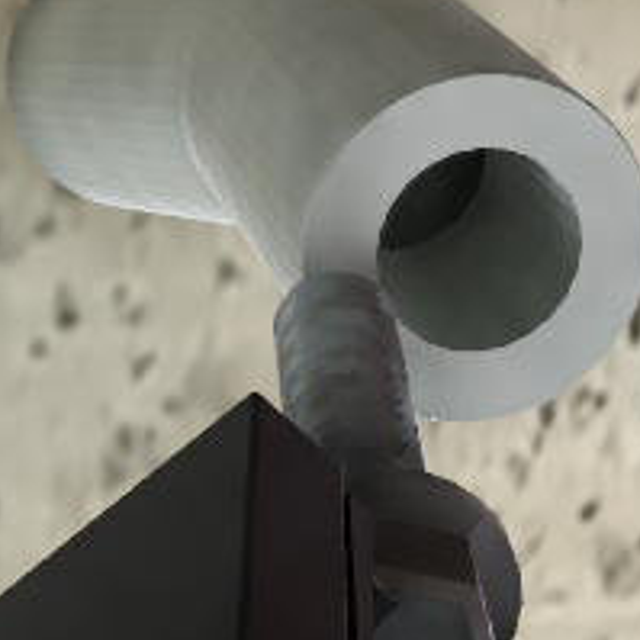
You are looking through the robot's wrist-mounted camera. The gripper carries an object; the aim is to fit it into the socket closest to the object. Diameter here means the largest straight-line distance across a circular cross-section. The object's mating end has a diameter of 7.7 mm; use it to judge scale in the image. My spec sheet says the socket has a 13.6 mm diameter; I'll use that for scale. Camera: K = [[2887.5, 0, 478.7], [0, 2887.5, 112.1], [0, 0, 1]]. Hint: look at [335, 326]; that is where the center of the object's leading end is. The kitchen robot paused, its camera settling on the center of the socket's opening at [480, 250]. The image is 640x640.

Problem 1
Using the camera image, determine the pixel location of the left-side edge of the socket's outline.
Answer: [376, 259]

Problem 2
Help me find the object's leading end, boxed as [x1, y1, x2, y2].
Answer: [272, 271, 397, 381]

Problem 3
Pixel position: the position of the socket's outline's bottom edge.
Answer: [480, 352]

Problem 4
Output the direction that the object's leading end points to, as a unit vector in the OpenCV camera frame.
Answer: [-0.12, -0.40, 0.91]

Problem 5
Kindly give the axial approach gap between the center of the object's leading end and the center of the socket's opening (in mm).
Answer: 1.9

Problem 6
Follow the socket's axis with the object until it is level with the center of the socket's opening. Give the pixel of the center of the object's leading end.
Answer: [328, 317]

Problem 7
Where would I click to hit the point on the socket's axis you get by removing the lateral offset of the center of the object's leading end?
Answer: [488, 259]

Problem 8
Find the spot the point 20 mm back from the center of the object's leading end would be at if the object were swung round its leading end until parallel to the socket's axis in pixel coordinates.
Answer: [416, 439]

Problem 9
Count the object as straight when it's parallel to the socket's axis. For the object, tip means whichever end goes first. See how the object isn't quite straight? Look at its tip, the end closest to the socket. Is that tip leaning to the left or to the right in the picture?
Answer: Right

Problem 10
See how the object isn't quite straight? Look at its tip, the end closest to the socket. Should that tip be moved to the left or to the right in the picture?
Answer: Left

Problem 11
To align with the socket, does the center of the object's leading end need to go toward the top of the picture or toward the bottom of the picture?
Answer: up

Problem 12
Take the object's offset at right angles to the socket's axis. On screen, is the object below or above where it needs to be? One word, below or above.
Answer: below

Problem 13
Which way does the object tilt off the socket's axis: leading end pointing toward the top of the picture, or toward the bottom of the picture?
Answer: up

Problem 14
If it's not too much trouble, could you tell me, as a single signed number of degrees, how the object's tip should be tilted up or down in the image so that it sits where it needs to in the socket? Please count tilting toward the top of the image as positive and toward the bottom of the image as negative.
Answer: -8.9°

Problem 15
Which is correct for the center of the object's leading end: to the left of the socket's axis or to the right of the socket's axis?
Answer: left
